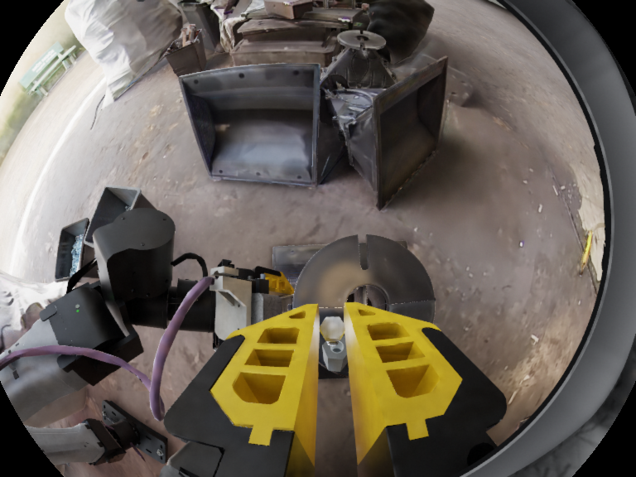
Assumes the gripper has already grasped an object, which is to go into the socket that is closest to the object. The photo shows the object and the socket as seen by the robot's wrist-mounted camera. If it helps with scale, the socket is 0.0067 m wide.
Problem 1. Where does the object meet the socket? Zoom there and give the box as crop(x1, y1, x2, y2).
crop(290, 280, 390, 380)
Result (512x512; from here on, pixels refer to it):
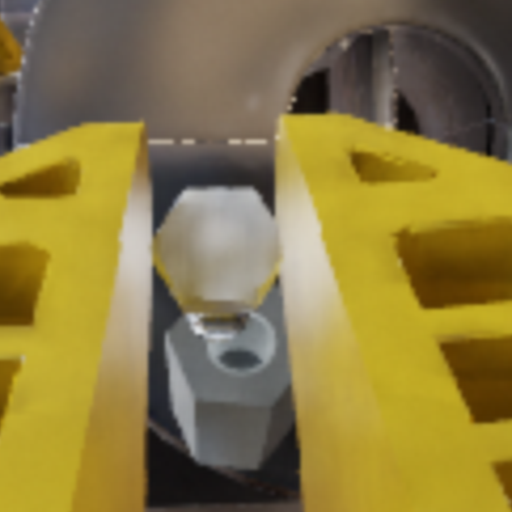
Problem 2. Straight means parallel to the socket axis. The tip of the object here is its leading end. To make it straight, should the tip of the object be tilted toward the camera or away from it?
The tip should be tilted 3° toward the camera.
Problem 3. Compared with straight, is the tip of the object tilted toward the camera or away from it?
The tip is tilted 3° away from the camera.
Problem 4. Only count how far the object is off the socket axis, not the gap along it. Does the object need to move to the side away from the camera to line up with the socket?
Yes
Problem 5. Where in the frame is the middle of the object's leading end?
(218, 315)
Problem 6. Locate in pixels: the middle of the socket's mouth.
(241, 342)
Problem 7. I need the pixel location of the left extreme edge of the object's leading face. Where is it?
(188, 313)
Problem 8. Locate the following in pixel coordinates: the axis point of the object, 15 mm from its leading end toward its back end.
(219, 274)
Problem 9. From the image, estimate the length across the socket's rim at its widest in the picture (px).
61
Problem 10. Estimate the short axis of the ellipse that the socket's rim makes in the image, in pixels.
56
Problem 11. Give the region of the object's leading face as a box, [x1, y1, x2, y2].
[188, 287, 248, 344]
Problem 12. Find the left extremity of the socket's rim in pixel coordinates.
(211, 340)
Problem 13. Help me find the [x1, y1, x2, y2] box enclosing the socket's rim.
[211, 314, 271, 370]
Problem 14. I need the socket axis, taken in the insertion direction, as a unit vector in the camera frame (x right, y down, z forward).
[0.04, 0.67, 0.74]
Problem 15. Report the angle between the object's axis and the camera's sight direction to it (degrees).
14
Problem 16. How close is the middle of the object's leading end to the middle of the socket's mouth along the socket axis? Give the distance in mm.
17.4 mm
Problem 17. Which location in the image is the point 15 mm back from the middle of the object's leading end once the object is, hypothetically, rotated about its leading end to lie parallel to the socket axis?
(219, 264)
